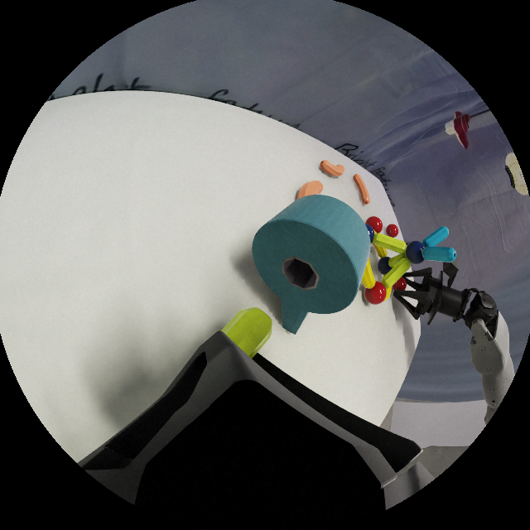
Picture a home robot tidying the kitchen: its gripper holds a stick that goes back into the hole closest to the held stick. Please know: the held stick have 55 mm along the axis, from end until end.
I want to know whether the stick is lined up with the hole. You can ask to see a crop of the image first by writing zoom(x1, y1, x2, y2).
zoom(190, 220, 330, 360)
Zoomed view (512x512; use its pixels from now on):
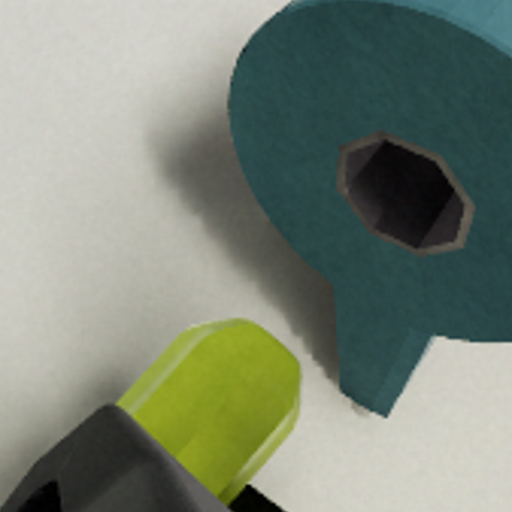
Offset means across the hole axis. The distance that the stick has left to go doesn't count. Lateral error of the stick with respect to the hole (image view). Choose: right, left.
Left
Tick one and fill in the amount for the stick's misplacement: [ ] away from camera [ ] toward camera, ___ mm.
Away from camera, 4.5 mm
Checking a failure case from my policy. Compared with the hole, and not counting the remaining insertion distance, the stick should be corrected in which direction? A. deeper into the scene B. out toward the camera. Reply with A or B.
B
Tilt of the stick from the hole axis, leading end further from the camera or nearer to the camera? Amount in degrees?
nearer, 15 deg
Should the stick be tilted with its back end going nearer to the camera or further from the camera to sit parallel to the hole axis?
nearer
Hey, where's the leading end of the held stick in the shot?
[271, 342]
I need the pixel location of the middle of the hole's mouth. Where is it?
[401, 197]
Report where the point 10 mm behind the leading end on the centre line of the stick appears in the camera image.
[221, 399]
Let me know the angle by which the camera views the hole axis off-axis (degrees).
50 deg
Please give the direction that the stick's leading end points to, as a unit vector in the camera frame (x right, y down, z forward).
[0.64, -0.69, 0.35]
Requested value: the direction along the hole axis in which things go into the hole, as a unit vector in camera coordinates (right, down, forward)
[0.56, -0.59, 0.58]
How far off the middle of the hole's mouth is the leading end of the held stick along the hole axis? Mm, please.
29.5 mm
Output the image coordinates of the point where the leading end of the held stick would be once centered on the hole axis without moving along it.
[293, 341]
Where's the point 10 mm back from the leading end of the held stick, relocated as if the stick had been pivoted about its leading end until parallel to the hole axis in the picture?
[226, 398]
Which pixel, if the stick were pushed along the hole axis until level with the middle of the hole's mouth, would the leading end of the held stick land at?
[378, 203]
